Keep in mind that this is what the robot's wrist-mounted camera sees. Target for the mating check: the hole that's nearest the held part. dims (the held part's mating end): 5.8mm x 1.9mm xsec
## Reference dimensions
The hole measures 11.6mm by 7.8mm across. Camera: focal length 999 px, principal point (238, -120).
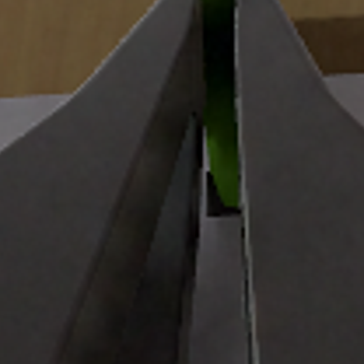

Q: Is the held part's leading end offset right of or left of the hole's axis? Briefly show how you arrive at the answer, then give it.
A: Leading end at (233, 200), hole at (249, 190)
Gap along the axis ≈ 2.1 mm
Pushed straight in, it lands at (234, 211)
Its miss has a component of 16.6 px left
Scale that way ≈ 7.53 px/mm
Offset = 16.6 / 7.53 = 2.2 mm
=> Left

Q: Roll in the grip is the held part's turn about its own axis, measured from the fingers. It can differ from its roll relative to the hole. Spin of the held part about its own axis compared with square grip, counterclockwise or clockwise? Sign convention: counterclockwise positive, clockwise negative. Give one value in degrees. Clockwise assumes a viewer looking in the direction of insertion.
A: -7

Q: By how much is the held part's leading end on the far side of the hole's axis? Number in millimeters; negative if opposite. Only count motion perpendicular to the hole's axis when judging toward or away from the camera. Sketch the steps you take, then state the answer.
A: Leading end at (233, 200), hole at (249, 190)
Gap along the axis ≈ 2.1 mm
Pushed straight in, it lands at (234, 211)
Its miss has a component of 18.9 px towards the camera
Scale that way ≈ 6.05 px/mm
Offset = 18.9 / 6.05 = 3.1 mm
=> -3.1
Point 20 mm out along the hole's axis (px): (238, 81)
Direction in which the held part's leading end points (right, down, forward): [0.06, 0.84, 0.55]
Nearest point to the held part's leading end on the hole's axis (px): (248, 180)
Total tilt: 1 degree
